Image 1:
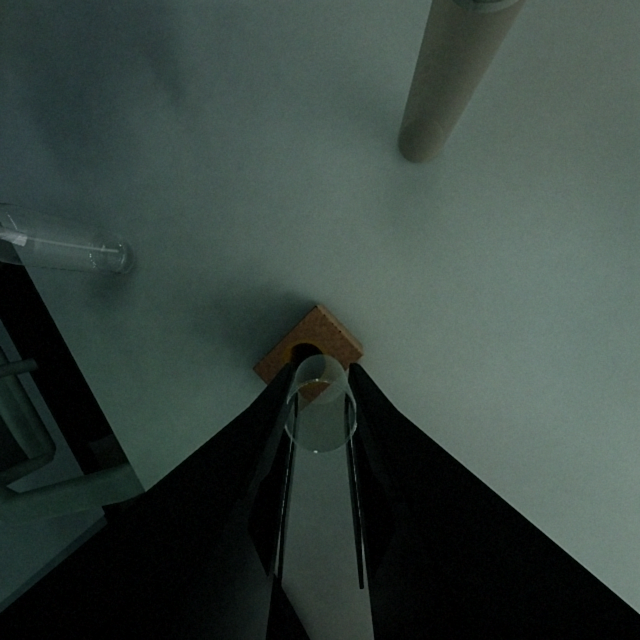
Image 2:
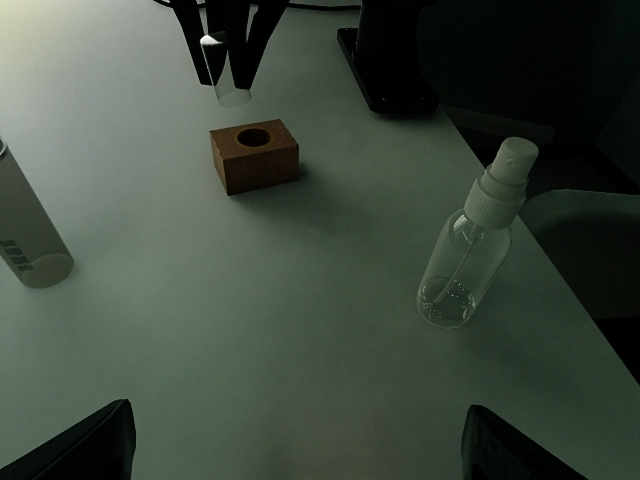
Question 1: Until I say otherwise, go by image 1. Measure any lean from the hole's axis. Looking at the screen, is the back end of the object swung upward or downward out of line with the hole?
upward

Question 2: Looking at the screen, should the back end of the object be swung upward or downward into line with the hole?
downward

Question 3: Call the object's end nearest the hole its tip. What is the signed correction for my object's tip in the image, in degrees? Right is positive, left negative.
9°

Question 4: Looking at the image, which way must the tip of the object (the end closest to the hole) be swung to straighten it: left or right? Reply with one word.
right

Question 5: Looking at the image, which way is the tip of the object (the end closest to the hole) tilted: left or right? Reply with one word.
left

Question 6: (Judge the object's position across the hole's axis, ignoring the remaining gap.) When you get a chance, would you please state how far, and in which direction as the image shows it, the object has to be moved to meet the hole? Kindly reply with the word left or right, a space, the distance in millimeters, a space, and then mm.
left 13.2 mm

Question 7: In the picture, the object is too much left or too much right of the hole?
Too much right

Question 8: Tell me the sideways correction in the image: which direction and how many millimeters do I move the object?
Left, 13.2 mm
